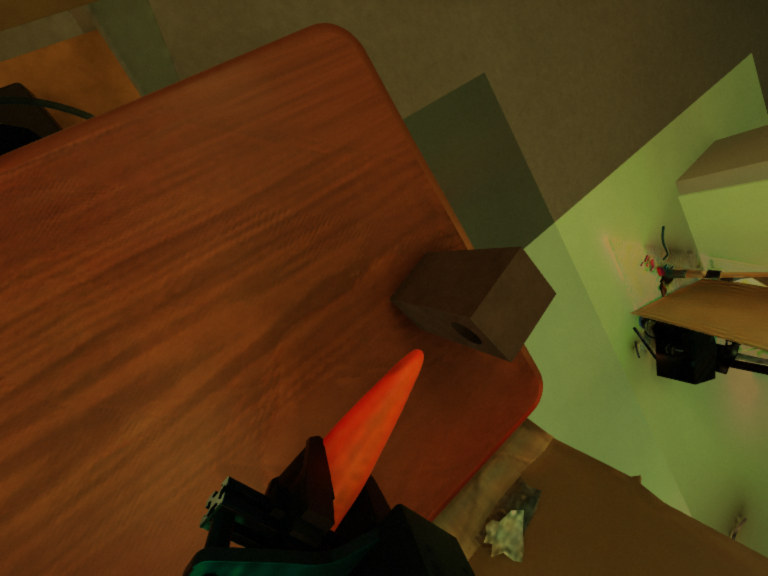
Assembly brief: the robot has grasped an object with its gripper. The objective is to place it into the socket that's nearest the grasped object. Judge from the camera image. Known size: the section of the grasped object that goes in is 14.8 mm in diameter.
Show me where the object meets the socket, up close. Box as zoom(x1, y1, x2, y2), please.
zoom(280, 280, 480, 480)
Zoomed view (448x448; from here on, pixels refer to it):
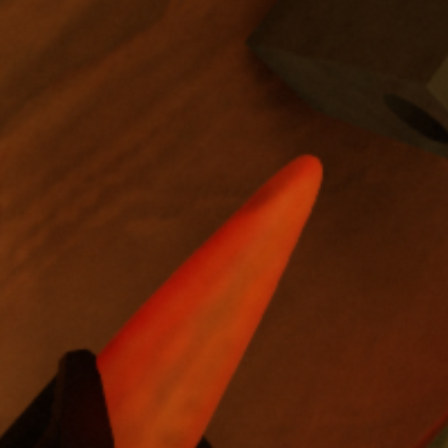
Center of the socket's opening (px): x=416, y=118
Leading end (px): x=316, y=157
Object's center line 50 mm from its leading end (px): x=178, y=349
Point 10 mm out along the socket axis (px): x=391, y=153
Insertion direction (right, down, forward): [0.61, -0.76, 0.22]
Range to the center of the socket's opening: 16.9 cm
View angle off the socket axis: 75 deg
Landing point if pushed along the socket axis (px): x=369, y=85
